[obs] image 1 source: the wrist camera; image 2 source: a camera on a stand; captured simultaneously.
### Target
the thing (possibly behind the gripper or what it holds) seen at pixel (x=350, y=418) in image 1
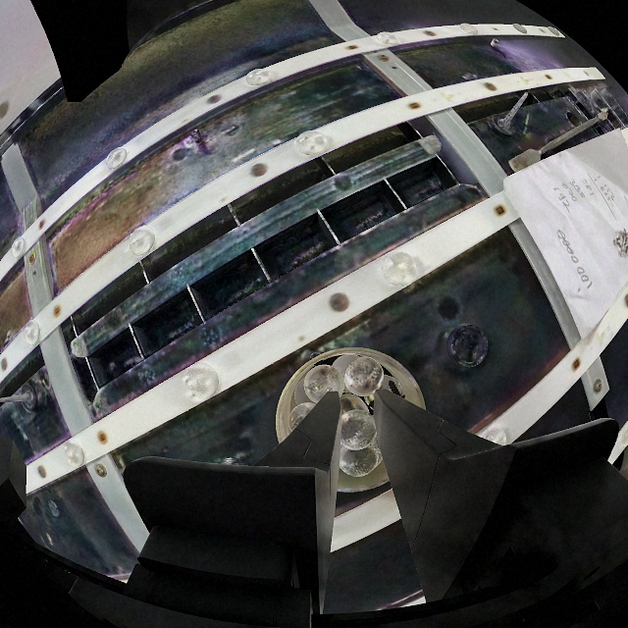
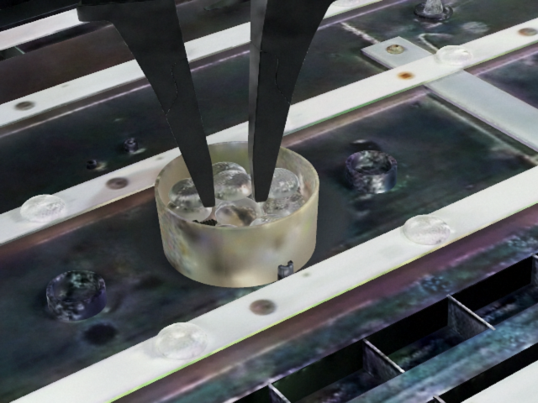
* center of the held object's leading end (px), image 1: (355, 429)
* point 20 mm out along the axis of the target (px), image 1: (355, 431)
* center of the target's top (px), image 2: (237, 204)
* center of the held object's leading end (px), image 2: (231, 188)
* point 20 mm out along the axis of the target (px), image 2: (235, 153)
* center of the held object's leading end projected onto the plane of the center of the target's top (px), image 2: (232, 199)
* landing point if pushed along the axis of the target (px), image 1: (354, 426)
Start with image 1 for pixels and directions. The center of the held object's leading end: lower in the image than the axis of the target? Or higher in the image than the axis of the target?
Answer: lower
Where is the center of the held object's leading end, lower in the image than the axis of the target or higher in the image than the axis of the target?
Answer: lower
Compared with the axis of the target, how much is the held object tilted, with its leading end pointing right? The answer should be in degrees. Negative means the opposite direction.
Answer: -1
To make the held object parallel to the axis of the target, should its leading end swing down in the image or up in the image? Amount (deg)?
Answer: 0°
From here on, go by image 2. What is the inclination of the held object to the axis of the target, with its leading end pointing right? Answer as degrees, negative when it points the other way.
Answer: 1
